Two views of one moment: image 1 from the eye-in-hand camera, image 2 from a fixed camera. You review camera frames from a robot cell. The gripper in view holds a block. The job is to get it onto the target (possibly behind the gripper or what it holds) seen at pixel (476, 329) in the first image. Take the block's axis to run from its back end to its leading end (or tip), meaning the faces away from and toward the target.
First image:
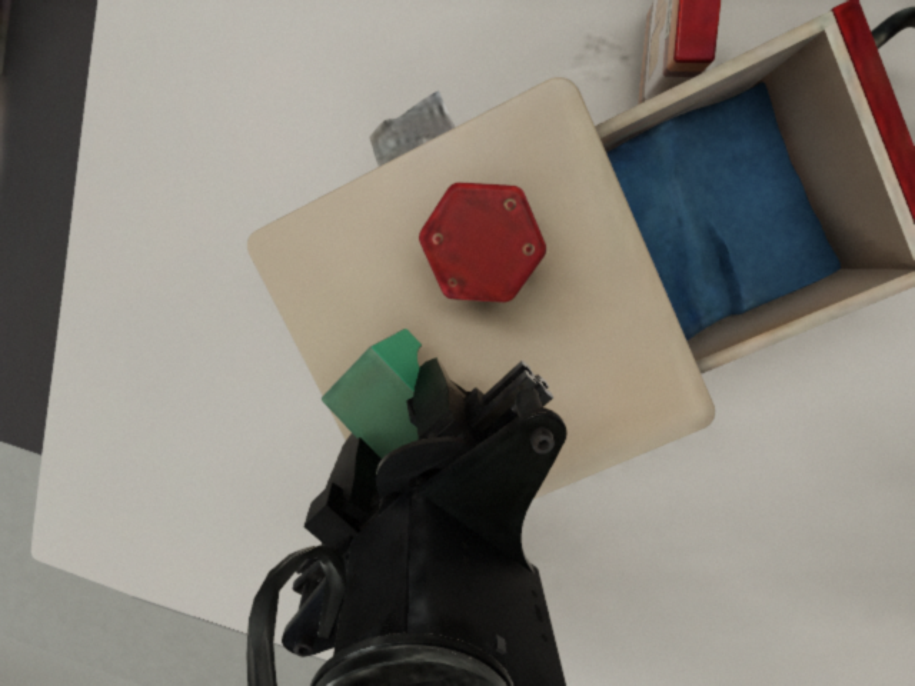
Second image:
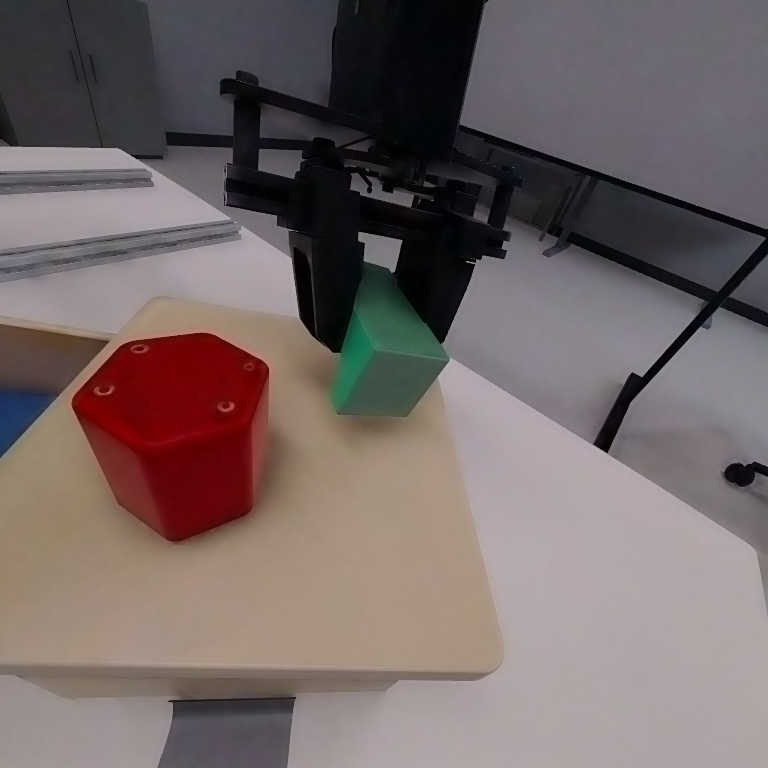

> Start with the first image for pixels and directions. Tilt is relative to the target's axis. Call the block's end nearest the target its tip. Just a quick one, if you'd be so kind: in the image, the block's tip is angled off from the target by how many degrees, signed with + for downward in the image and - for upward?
-7°
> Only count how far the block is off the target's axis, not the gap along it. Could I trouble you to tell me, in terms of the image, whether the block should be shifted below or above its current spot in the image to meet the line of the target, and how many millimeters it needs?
Above, 28 mm
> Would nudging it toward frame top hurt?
No
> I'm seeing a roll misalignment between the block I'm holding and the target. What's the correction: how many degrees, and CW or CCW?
20° CW
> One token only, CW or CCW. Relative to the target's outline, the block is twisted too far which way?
CCW
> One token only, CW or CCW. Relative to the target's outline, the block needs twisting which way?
CW
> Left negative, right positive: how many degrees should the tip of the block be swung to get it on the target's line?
-11°
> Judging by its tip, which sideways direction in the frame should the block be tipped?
Left
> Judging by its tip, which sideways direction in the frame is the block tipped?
Right
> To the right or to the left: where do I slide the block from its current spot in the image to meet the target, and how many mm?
To the right, 15 mm
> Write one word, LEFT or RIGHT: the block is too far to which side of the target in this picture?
LEFT
